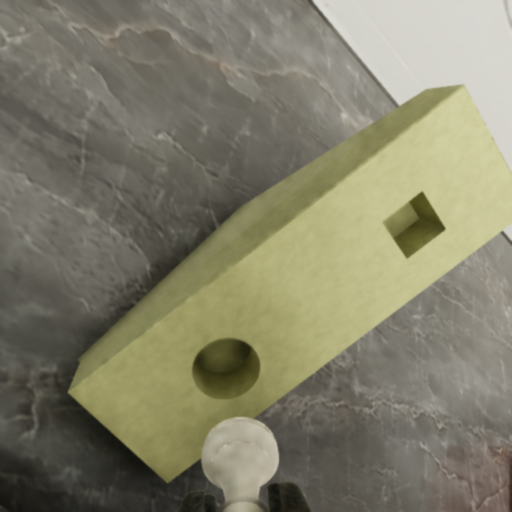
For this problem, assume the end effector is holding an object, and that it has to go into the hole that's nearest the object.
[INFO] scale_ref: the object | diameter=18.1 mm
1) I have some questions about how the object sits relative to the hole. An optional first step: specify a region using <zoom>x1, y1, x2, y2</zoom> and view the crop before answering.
<zoom>80, 232, 360, 512</zoom>
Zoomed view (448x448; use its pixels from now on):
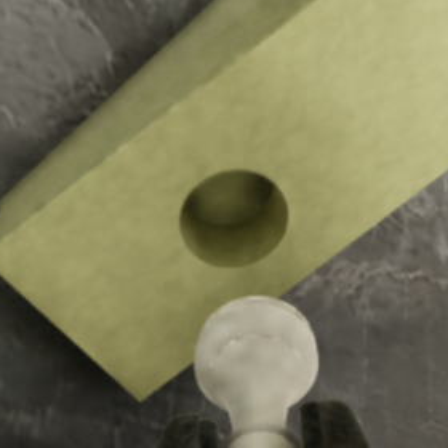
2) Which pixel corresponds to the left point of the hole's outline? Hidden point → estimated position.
(180, 231)
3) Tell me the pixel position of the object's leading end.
(255, 343)
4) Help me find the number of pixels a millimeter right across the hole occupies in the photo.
5.2
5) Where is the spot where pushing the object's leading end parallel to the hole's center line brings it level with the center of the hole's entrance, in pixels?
(234, 229)
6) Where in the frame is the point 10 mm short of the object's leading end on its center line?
(257, 391)
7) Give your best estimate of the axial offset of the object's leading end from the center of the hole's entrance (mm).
34
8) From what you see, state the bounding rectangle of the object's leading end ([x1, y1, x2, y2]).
[196, 292, 314, 392]
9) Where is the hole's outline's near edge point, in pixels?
(225, 170)
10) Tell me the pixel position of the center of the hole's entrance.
(234, 219)
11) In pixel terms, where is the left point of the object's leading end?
(197, 353)
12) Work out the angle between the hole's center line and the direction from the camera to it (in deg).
29.8
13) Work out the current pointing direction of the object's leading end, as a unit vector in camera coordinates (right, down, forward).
[-0.06, -0.28, 0.96]
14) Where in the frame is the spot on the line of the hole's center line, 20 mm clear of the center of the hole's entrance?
(245, 279)
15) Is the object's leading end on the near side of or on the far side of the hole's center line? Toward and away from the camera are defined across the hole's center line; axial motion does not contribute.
Far side
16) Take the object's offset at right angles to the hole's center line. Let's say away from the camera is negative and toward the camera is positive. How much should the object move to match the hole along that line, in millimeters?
+2 mm
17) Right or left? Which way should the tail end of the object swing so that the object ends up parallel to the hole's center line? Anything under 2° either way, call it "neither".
Right
